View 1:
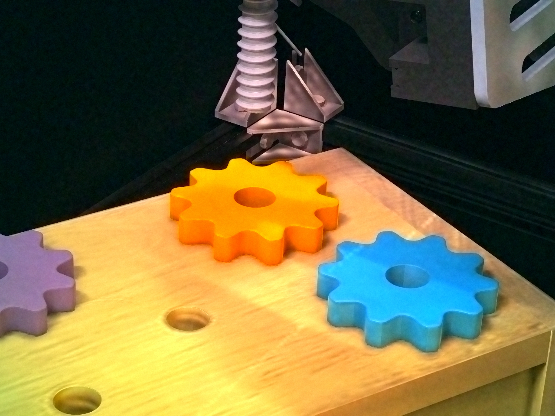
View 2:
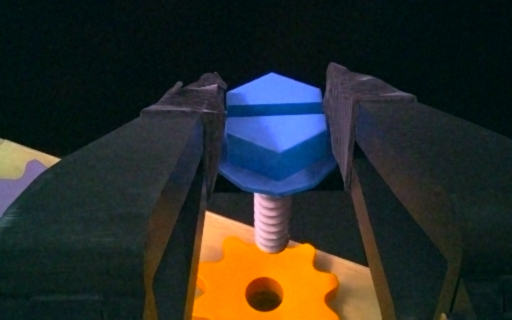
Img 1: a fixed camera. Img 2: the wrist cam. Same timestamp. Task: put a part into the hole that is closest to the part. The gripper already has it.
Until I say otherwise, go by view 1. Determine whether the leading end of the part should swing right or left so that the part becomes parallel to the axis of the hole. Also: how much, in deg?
0 deg
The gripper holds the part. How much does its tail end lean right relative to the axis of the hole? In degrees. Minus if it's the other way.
0
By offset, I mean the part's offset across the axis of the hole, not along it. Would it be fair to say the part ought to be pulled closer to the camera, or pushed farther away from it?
pulled
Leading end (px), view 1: (253, 106)
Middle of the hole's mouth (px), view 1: (254, 197)
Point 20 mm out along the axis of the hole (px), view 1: (256, 141)
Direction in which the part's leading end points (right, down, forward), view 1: [-0.04, 0.86, 0.51]
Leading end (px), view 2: (272, 239)
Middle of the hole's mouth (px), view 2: (264, 293)
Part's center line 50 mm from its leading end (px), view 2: (274, 134)
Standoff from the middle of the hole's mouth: 31 mm
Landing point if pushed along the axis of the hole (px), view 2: (270, 285)
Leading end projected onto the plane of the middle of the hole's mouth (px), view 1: (250, 191)
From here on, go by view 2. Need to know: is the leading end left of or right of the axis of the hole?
Right
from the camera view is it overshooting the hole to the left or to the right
to the right
